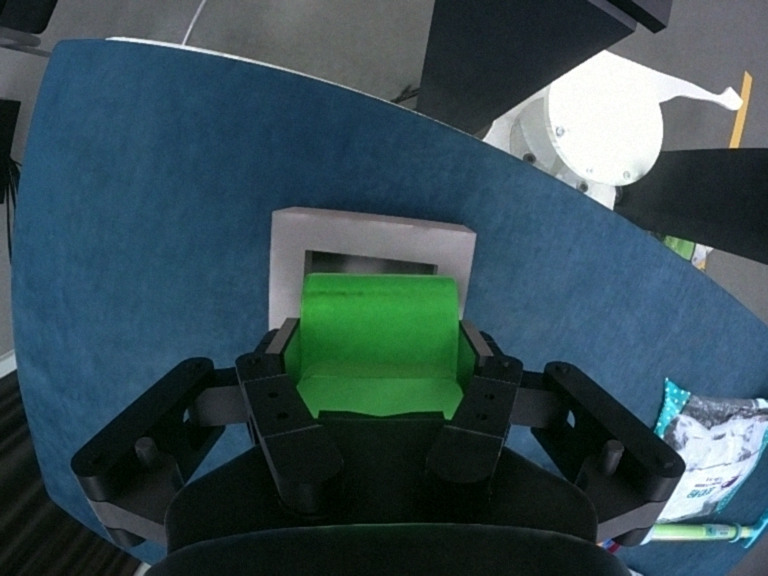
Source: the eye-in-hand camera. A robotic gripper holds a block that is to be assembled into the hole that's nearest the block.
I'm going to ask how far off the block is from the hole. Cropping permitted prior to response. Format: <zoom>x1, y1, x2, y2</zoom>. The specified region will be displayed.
<zoom>220, 140, 560, 480</zoom>
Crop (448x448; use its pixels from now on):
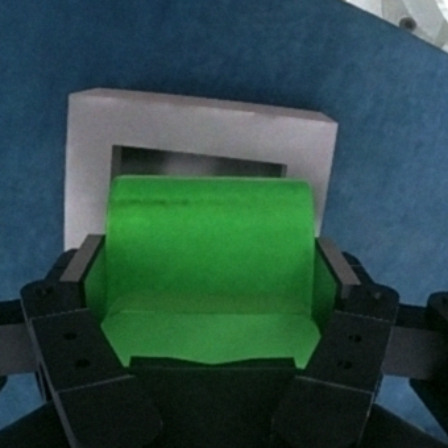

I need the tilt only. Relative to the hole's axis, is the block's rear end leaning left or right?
right

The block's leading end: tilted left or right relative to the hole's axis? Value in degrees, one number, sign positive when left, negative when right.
1.8

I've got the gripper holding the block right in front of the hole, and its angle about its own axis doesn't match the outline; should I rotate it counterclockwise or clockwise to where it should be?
Rotate it 5.2° clockwise.

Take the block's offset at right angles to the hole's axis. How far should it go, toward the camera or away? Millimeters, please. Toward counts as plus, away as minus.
+4.1 mm

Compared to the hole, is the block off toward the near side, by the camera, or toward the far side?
Toward the far side, 4.1 mm.

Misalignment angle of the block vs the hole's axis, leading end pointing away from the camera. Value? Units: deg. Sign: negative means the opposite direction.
11.3

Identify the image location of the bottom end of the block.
(208, 261)

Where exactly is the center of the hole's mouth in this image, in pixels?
(190, 237)

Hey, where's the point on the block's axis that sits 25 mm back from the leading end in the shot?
(209, 278)

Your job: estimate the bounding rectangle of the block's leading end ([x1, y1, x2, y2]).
[123, 174, 296, 340]

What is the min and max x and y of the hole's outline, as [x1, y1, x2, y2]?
[105, 144, 287, 320]

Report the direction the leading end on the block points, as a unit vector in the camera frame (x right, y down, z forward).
[-0.02, -0.08, 1.00]

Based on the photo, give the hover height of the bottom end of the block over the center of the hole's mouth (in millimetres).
9.8

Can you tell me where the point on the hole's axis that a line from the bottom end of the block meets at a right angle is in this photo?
(188, 246)

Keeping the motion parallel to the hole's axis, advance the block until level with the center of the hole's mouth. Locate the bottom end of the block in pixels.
(210, 251)
